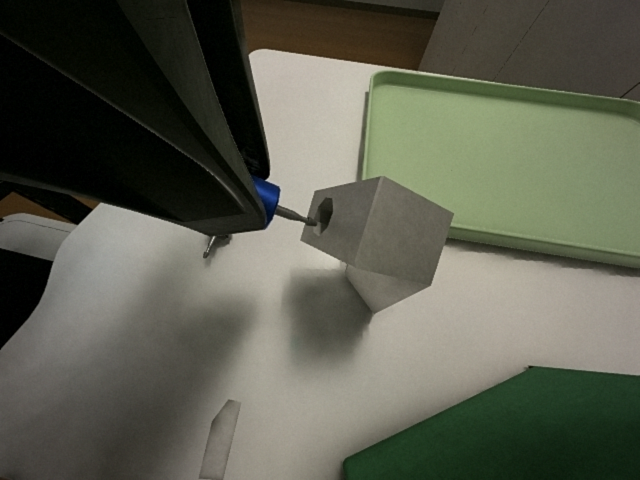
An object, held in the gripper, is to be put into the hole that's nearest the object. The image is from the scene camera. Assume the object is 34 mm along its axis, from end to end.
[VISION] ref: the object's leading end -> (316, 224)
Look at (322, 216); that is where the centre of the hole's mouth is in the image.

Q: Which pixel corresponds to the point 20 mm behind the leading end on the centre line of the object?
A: (271, 208)
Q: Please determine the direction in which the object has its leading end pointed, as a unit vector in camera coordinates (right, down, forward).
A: [0.86, 0.28, 0.43]
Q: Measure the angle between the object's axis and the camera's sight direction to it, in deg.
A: 67.0°
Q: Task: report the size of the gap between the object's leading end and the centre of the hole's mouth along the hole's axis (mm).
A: 0.9 mm
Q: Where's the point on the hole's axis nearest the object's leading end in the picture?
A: (320, 215)
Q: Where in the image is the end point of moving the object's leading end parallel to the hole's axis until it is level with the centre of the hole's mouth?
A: (318, 225)
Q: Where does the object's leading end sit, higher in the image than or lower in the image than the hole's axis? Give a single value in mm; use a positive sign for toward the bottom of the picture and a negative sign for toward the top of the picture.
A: 4.0
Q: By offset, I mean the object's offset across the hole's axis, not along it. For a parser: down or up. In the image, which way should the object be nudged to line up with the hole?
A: up
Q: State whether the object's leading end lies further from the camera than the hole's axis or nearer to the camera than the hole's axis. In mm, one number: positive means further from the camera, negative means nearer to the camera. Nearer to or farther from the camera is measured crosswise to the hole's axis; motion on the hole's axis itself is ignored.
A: 1.0
